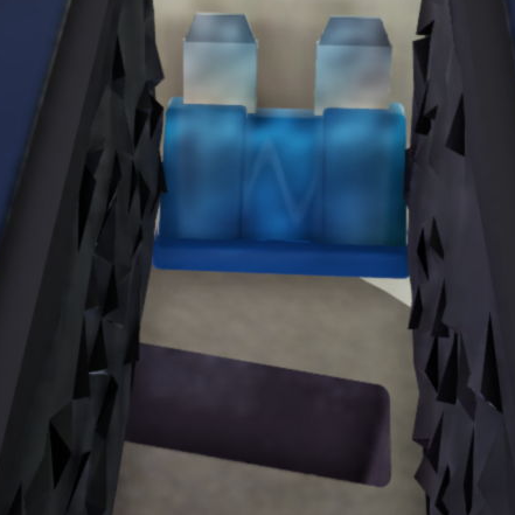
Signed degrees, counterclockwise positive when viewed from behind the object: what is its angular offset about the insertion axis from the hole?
+2
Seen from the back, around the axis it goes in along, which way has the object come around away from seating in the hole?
Counterclockwise
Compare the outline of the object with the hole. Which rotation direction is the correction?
Clockwise
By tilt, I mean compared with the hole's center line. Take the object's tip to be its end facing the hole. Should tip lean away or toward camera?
away
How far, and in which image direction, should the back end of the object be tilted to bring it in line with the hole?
8° to the right
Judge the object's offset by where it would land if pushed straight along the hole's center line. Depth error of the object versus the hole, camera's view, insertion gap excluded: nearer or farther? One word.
farther
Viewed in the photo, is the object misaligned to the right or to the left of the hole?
Right
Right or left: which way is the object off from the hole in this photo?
It's off to the right.
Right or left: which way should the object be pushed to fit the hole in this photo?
It should be pushed to the left.
